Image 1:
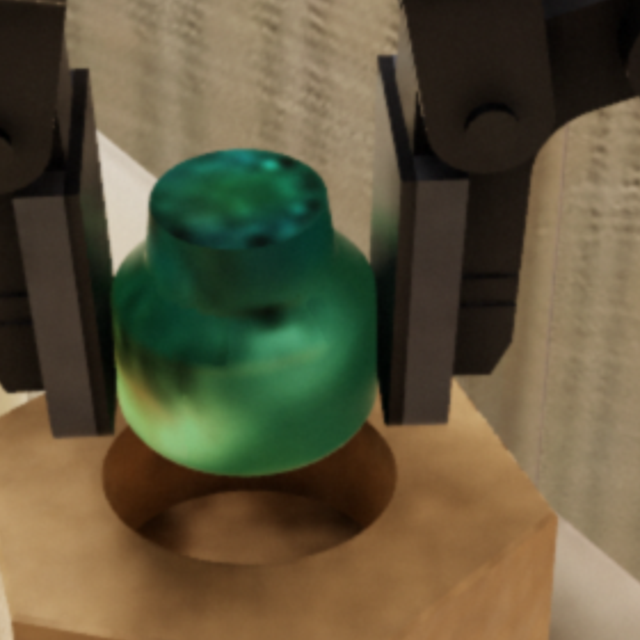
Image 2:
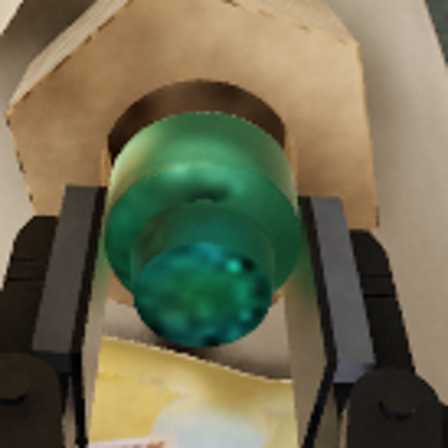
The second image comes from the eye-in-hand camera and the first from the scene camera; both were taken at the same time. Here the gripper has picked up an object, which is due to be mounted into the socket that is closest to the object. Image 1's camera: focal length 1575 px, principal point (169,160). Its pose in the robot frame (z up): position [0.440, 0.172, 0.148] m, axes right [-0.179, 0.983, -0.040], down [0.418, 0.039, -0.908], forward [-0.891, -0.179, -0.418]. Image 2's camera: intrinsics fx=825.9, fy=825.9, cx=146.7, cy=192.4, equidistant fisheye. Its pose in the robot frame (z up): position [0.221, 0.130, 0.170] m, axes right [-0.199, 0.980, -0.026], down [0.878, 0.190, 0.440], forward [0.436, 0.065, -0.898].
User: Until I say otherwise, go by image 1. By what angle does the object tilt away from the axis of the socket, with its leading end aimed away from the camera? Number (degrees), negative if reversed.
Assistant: 8
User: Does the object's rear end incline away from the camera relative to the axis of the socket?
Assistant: no
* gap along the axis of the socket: 10.4 mm
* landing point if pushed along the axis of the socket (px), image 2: (200,164)
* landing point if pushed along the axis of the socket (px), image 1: (249,459)
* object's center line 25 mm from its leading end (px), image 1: (238,219)
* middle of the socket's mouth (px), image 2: (199,173)
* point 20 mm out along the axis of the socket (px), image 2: (202,225)
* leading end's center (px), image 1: (247,388)
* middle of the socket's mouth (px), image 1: (248,468)
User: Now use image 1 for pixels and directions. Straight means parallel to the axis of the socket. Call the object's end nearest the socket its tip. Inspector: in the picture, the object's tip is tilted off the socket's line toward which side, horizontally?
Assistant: Right
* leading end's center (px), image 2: (202,189)
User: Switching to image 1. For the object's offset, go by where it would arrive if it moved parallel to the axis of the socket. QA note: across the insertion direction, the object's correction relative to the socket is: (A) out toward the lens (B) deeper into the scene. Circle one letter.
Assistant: A
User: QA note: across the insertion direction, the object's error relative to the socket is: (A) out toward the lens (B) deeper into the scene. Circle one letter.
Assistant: B
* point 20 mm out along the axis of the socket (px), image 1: (245,328)
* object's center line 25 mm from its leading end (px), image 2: (201,284)
